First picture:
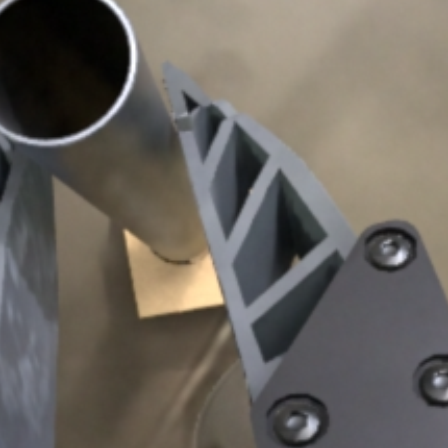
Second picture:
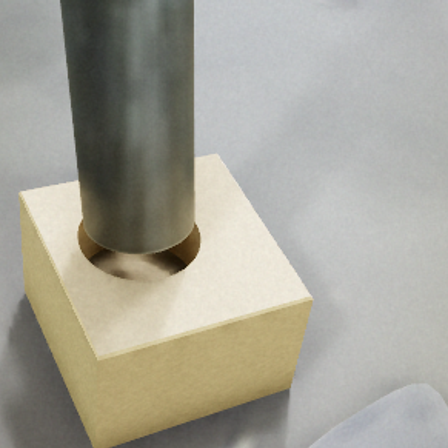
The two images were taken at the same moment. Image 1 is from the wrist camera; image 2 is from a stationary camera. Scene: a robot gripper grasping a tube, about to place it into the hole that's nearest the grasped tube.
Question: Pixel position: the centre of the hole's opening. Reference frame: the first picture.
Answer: (181, 227)
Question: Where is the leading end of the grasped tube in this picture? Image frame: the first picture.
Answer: (180, 227)
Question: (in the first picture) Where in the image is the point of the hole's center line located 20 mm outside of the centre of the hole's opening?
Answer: (179, 226)
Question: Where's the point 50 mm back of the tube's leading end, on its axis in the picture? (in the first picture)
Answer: (159, 202)
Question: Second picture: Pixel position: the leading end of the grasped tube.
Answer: (139, 219)
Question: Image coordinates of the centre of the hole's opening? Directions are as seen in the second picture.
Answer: (140, 236)
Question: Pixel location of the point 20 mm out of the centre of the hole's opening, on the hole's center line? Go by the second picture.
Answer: (144, 161)
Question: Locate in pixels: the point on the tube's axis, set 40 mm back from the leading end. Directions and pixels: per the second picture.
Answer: (129, 39)
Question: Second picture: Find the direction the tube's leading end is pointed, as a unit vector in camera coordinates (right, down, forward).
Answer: [-0.10, 0.75, 0.66]
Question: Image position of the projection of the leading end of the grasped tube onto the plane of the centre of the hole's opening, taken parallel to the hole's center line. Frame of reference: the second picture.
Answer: (138, 236)
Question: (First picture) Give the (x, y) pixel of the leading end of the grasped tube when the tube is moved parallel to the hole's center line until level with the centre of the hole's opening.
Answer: (180, 227)
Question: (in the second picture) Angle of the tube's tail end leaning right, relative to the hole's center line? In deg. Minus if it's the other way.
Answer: -5
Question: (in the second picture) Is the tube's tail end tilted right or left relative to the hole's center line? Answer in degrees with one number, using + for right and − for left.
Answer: -5
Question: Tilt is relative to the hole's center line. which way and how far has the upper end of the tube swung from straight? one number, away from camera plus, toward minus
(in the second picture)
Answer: +5°
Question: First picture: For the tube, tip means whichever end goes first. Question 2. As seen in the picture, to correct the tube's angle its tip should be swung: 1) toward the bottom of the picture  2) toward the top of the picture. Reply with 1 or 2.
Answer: 2
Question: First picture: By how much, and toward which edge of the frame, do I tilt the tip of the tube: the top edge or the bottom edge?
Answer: 6° toward the top edge
